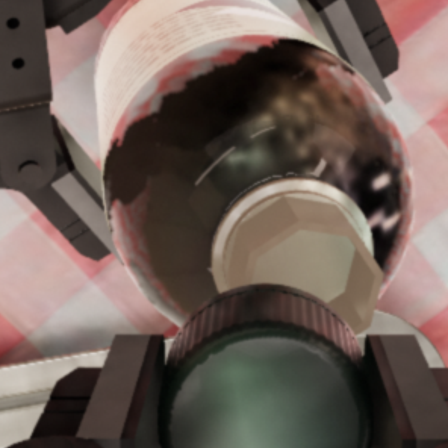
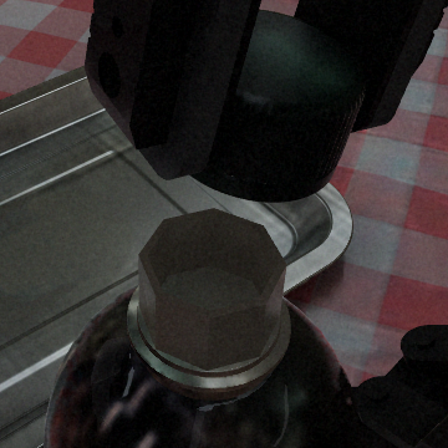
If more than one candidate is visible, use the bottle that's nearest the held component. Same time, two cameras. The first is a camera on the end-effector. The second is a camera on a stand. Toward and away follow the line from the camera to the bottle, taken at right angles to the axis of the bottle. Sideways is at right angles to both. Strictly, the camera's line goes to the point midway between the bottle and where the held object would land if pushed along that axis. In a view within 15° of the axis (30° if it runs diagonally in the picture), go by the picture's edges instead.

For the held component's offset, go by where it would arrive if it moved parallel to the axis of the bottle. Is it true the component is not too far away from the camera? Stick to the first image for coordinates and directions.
No

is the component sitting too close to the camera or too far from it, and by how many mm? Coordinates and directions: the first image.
too far from the camera, 2 mm

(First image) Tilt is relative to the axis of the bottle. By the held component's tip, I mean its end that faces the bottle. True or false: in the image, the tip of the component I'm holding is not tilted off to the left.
True

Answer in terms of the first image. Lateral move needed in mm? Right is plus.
12 mm

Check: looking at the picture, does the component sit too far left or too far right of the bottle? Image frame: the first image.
Too far left

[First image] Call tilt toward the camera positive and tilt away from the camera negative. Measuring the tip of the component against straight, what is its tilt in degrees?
-8°

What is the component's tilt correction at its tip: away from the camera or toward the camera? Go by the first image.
The tip needs 8° toward the camera.

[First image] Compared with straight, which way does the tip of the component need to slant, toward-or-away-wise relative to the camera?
Toward the camera
